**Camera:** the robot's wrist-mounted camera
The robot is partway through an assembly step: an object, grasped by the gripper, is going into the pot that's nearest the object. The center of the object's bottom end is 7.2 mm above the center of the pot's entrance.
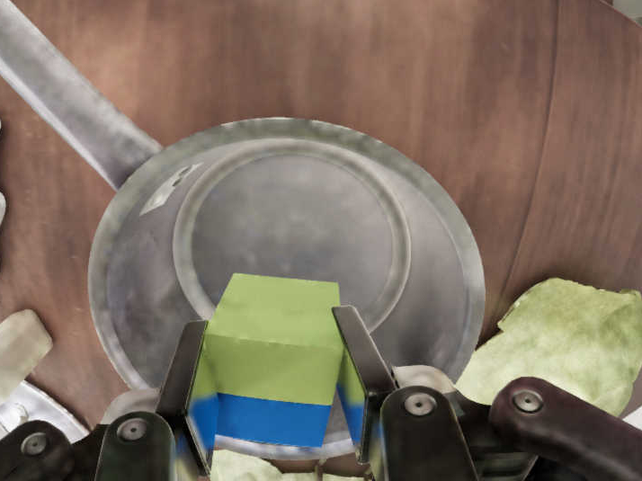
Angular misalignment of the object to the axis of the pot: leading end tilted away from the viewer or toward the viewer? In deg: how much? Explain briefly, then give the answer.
Leading end at [281, 331]
30 mm back along its center line: [270, 397]
If it were straight, that would be at [272, 397]
The difference has a component of 0.2 px toward the viewer
At about 2.53 px/mm, that's 0.2 / 2.53 = 0.1 mm
Its tail end leans asin(0.1 / 30) = 0° that way
Answer: 0°

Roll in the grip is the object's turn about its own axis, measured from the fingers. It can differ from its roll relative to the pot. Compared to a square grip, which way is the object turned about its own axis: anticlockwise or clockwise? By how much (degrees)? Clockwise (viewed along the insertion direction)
Clockwise, 8°

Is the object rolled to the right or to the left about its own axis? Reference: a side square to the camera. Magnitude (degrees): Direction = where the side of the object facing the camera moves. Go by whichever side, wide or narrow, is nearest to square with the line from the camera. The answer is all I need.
Left, 4°

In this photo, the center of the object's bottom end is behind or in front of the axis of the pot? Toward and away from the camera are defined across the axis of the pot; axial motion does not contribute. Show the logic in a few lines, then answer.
Leading end at [281, 331], pot at [278, 342]
Gap along the axis ≈ 7.2 mm
Pushed straight in, it lands at [283, 319]
Its miss has a component of 23.7 px toward the viewer
Scale that way ≈ 2.25 px/mm
Offset = 23.7 / 2.25 = 10.5 mm
Answer: In front

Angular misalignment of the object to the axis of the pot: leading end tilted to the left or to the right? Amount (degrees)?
Right, 1°

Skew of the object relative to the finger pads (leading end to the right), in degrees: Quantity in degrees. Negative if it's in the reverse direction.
9

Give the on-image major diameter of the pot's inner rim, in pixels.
381 px

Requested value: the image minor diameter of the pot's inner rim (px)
321 px

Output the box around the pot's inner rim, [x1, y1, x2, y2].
[95, 131, 475, 455]

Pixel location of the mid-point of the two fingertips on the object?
[272, 342]

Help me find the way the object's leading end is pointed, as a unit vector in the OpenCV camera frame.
[0.11, -0.35, 0.93]

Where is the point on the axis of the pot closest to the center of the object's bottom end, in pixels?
[276, 355]
